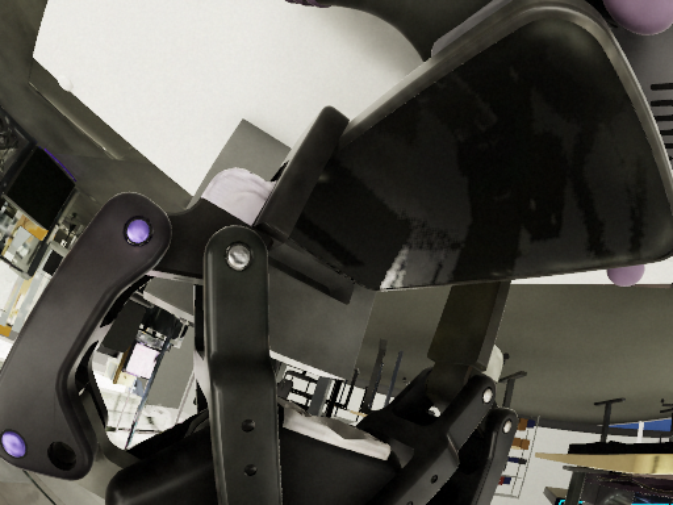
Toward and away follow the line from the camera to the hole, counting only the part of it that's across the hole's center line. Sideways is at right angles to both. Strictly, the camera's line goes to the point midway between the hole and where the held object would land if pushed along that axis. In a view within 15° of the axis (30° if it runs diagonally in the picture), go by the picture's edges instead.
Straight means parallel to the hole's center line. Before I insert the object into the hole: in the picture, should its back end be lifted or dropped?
Lifted
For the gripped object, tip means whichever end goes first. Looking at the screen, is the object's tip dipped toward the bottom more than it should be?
No
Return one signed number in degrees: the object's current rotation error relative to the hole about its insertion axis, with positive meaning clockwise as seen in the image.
4
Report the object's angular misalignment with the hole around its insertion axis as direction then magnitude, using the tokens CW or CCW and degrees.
CW 4
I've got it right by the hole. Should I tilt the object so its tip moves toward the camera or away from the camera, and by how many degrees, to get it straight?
Tip toward the camera, 5°
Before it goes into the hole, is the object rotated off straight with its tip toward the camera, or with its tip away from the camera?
It's rotated with its tip away from the camera.
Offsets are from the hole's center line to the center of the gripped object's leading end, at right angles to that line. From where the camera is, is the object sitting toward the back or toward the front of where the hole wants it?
back
